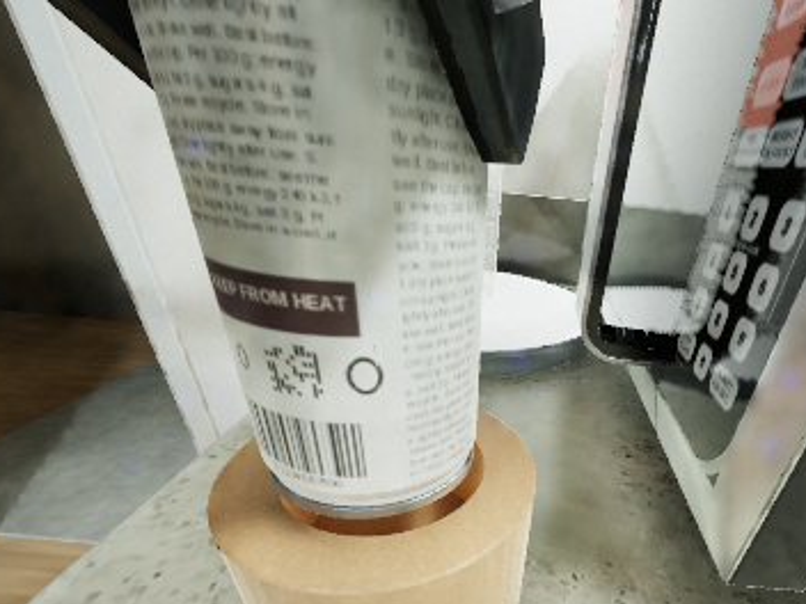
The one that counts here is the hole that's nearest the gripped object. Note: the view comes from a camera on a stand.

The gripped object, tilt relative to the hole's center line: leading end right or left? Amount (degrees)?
1 degree left
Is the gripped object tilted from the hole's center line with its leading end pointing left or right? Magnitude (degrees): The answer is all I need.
1 degree left
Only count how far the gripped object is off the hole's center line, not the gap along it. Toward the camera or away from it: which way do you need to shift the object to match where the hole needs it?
Away
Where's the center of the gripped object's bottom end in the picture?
(378, 453)
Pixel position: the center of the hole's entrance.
(387, 463)
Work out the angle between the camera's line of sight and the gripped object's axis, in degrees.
55
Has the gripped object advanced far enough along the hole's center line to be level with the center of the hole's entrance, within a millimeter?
No
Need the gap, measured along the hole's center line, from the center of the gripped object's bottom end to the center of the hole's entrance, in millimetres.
5.6
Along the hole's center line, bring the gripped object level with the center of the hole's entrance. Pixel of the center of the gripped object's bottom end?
(380, 469)
